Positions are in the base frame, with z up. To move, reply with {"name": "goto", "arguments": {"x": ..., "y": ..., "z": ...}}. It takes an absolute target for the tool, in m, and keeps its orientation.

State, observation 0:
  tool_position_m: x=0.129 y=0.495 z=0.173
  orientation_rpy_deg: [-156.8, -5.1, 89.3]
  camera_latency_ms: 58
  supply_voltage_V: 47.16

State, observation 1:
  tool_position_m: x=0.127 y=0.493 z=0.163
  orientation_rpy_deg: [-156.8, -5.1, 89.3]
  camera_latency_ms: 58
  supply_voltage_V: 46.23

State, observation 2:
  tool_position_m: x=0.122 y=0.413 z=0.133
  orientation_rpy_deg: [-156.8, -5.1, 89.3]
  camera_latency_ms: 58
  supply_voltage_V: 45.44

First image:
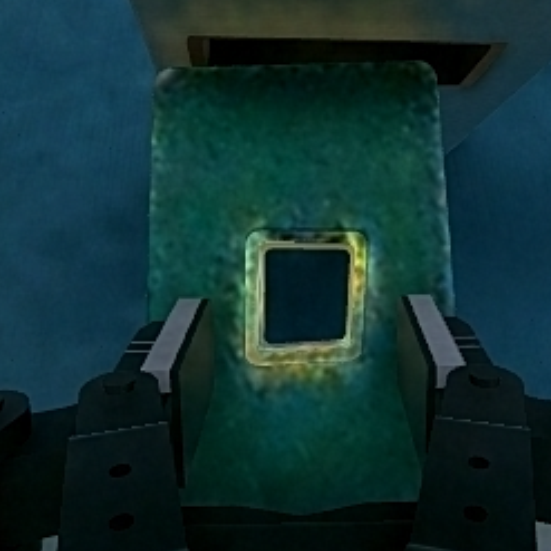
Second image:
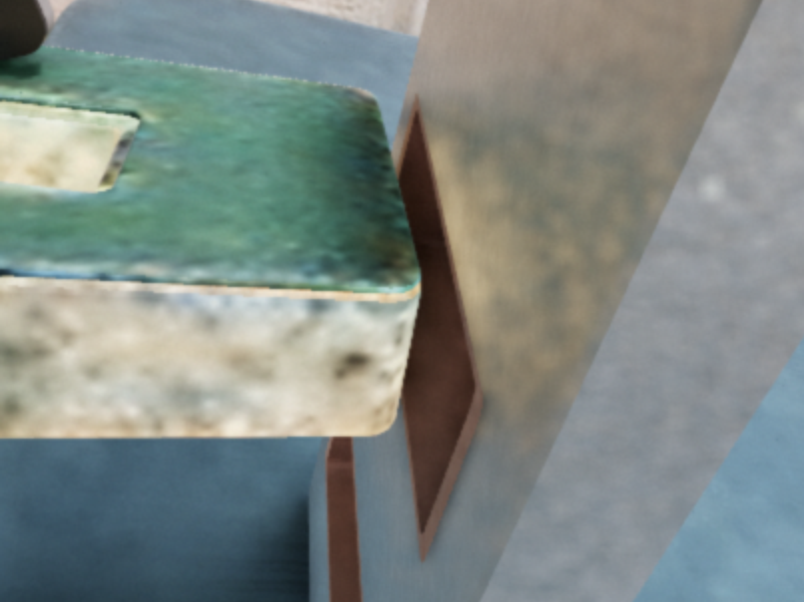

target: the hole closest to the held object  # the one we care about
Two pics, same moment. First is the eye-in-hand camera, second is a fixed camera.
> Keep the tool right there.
{"name": "goto", "arguments": {"x": 0.122, "y": 0.413, "z": 0.133}}
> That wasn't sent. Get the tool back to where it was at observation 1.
{"name": "goto", "arguments": {"x": 0.127, "y": 0.493, "z": 0.163}}
